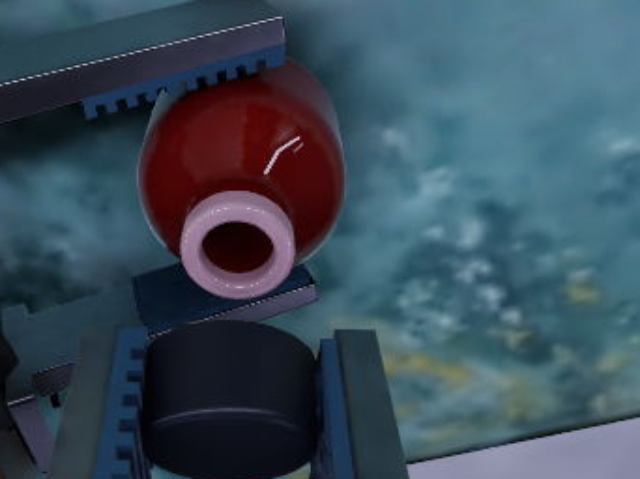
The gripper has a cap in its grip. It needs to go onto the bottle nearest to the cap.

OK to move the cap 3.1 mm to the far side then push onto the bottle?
No. Tilt the cap's tail end 17° to the near side, pivoting on its leading end. Then make that move, and guide it straight on.
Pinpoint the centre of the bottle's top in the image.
(236, 256)
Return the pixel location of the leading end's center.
(229, 365)
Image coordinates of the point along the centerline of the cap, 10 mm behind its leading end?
(228, 426)
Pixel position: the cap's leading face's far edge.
(226, 403)
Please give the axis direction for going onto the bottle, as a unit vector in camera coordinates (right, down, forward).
[0.06, -0.62, 0.78]
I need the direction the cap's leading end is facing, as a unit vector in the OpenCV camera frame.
[0.03, -0.82, 0.57]
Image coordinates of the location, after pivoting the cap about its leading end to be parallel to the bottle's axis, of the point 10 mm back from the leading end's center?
(226, 415)
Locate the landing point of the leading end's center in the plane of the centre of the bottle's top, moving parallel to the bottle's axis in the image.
(236, 242)
